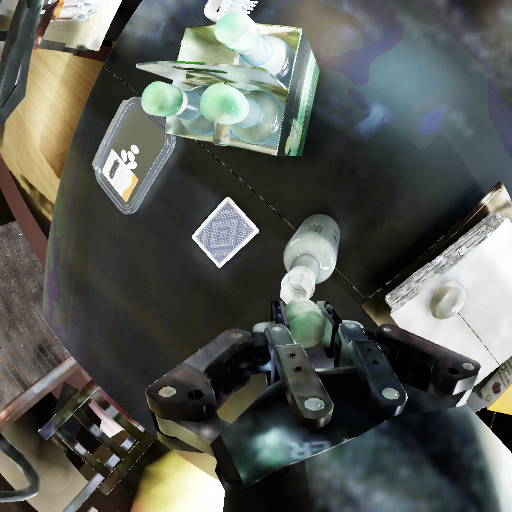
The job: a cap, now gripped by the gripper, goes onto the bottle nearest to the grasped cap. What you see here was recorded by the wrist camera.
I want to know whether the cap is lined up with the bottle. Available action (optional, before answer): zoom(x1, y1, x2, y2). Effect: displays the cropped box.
zoom(250, 240, 350, 340)
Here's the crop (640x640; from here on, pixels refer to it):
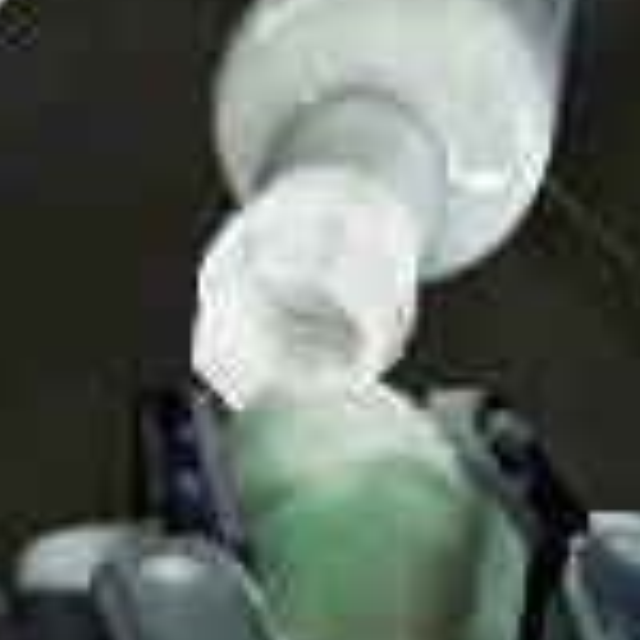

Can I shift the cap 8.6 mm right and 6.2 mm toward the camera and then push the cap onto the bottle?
No. That move goes the wrong way. Tilt the cap's back end 18 degrees left and 14 degrees away from the camera, pivoting on its leading end. Move the cap 8.6 mm left and 6.2 mm toward the camera. Then guide it straight on.
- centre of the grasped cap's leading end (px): [320, 487]
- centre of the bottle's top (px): [284, 349]
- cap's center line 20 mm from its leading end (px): [359, 582]
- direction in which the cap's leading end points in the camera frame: [-0.02, -0.22, 0.98]
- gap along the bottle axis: 12.4 mm
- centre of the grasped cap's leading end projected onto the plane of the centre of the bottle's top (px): [342, 424]
